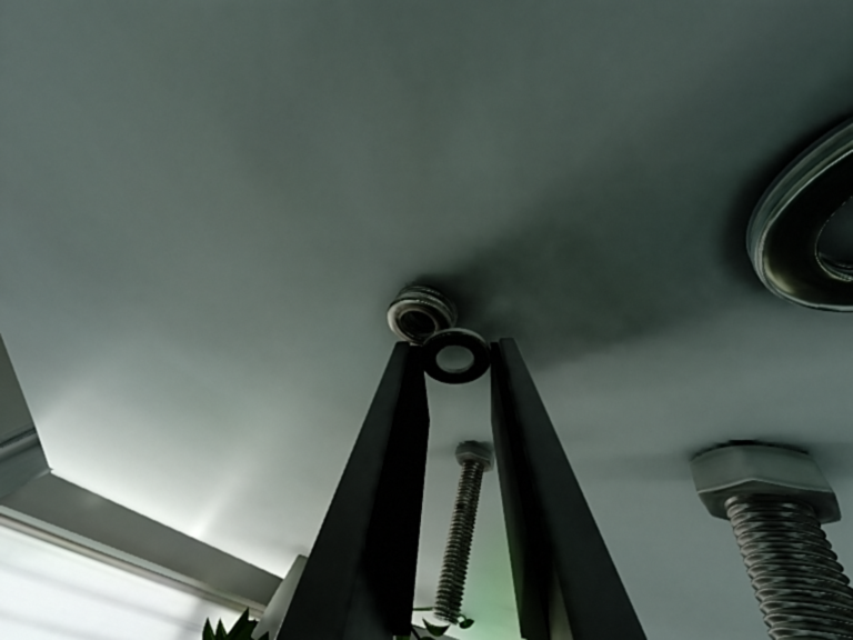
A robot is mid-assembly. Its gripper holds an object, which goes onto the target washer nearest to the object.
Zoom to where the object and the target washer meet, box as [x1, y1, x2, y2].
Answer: [350, 240, 580, 470]
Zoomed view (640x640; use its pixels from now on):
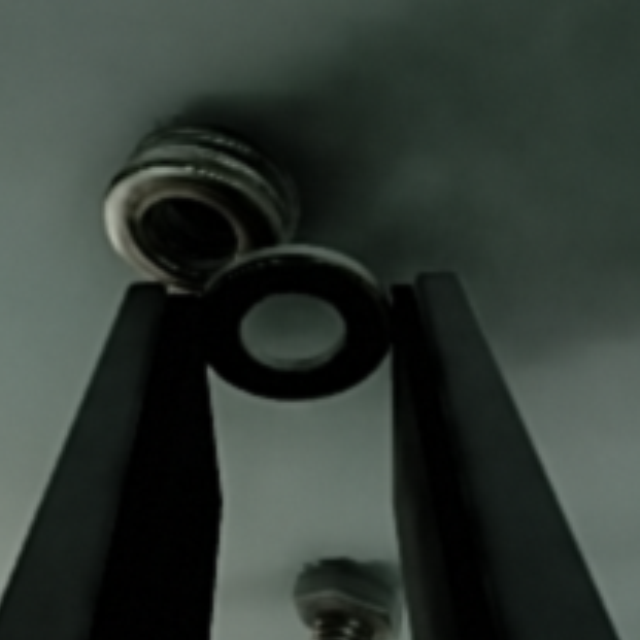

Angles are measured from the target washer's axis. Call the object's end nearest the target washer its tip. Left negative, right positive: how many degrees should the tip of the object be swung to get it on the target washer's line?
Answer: 11°

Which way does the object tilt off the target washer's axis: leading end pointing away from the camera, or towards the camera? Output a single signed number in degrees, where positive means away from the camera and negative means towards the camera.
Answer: 10

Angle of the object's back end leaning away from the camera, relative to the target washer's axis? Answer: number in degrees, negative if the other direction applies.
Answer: -10

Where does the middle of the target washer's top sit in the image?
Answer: x=189, y=236

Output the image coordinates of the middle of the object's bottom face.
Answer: x=292, y=321

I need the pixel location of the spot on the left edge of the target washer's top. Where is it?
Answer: x=101, y=204

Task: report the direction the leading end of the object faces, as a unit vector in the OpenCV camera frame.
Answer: [0.06, -0.59, 0.81]

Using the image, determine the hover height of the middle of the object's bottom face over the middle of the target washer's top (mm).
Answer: 5.4 mm

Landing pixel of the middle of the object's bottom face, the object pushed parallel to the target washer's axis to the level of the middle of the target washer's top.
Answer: x=303, y=283
